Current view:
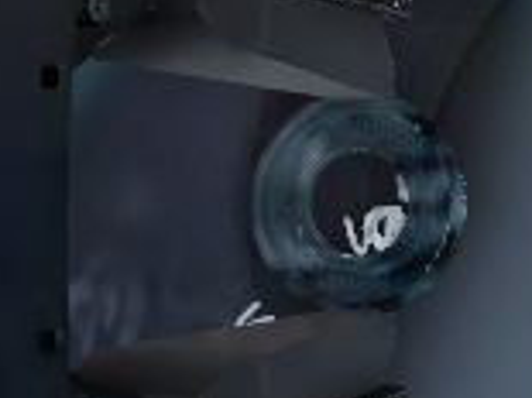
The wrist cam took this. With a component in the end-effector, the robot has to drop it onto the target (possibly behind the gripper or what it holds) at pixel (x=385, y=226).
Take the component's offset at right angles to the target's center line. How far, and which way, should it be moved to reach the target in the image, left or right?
5 mm right
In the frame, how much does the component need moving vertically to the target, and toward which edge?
5 mm, toward the bottom edge
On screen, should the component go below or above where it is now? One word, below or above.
below
